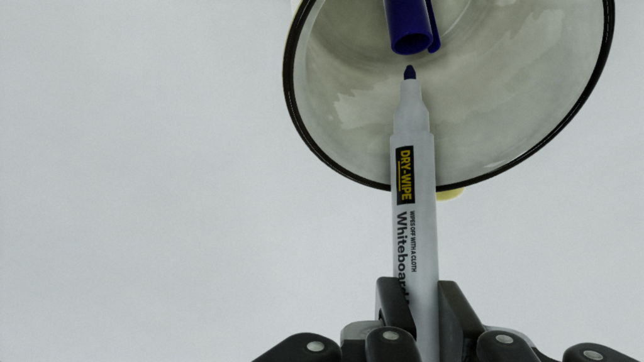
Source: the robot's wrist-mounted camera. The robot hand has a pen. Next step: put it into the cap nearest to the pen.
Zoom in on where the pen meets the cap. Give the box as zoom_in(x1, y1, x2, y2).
zoom_in(320, 20, 460, 160)
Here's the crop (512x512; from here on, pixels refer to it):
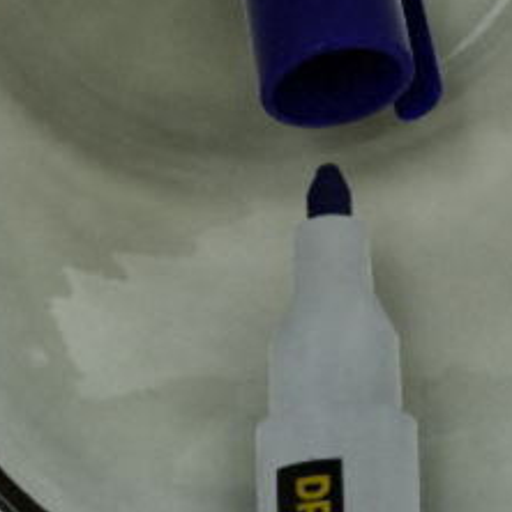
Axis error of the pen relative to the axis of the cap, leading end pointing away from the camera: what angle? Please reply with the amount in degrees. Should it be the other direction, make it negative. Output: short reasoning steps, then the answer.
If it were straight, the pen would be seen about 61° from end-on
It's seen about 61° from end-on
Its back end leans 61 - 61 = 0°
Final answer: 0
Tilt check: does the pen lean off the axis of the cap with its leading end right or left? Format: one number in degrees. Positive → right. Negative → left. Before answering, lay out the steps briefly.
Leading end at [327, 164]
30 mm back along its center line: [336, 444]
If it were straight, that would be at [378, 438]
The difference has a component of 42.4 px left
At about 10.7 px/mm, that's 42.4 / 10.7 = 4.0 mm
Its back end leans asin(4.0 / 30) = 8° that way, so its leading end points right
Final answer: 8
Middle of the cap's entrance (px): [337, 86]
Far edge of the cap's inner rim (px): [342, 120]
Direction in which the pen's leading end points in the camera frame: [0.02, -0.96, 0.28]
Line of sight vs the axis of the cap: 59°
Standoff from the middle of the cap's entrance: 8.4 mm
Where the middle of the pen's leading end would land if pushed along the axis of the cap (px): [314, 92]
